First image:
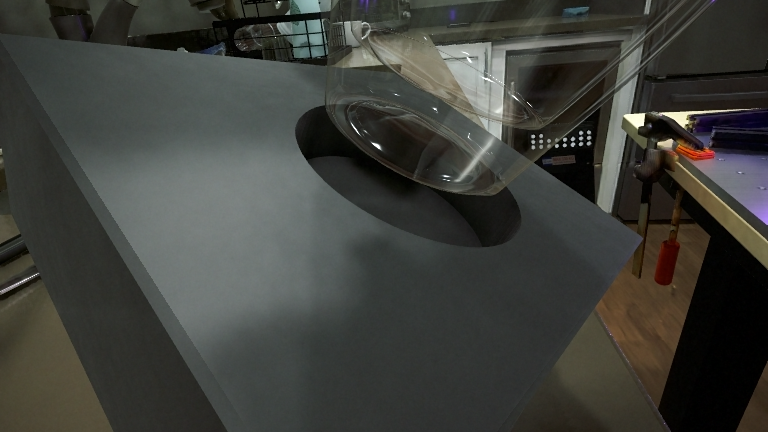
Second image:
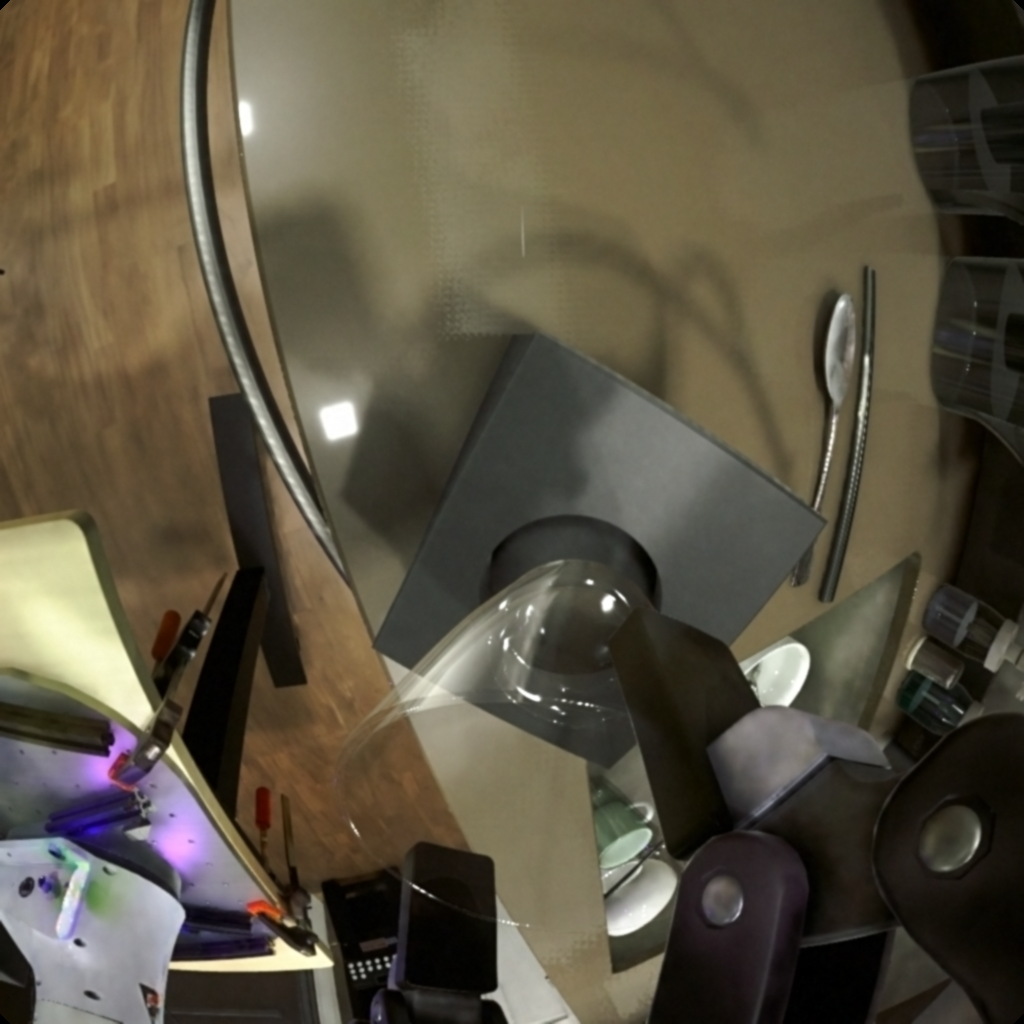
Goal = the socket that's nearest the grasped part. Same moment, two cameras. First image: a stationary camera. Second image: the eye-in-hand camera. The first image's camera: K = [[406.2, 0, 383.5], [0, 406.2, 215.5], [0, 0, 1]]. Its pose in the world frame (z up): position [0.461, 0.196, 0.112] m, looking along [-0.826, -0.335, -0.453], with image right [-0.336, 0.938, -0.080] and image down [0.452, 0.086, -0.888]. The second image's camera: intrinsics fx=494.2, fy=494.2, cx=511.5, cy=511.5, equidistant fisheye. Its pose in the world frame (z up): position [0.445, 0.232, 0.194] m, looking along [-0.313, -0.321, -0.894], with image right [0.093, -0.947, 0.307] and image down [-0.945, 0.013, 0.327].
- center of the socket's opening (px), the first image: (413, 164)
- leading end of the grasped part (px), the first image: (415, 141)
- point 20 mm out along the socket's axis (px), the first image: (454, 81)
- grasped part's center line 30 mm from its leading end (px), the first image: (480, 12)
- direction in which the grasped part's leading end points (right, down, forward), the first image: [-0.39, 0.76, 0.52]
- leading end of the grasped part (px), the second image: (574, 626)
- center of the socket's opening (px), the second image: (569, 602)
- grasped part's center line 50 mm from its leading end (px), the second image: (555, 751)
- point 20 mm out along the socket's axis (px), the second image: (564, 640)
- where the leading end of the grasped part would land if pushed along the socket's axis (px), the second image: (575, 622)
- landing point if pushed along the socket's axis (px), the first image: (411, 150)
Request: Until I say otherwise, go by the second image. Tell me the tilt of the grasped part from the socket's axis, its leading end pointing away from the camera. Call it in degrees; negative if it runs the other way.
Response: -0.5
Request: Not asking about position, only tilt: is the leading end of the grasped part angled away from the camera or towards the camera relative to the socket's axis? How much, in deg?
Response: towards, 0.5°
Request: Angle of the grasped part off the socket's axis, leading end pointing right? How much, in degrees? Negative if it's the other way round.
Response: 0.9
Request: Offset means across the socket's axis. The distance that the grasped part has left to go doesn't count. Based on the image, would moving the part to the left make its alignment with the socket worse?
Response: No
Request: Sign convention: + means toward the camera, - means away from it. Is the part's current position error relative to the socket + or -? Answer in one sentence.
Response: The error is -.
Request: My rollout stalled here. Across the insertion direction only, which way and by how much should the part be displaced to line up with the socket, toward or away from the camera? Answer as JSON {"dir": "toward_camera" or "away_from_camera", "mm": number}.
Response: {"dir": "toward_camera", "mm": 7}
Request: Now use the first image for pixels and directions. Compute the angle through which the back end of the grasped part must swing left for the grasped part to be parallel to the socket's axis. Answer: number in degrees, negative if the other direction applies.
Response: 1.0
